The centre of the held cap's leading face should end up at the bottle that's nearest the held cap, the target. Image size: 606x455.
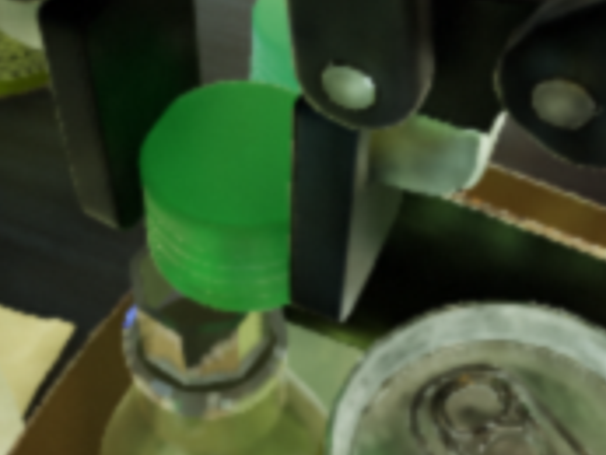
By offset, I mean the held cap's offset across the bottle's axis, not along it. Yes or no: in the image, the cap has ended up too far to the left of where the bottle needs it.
No

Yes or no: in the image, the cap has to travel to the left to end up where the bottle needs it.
Yes
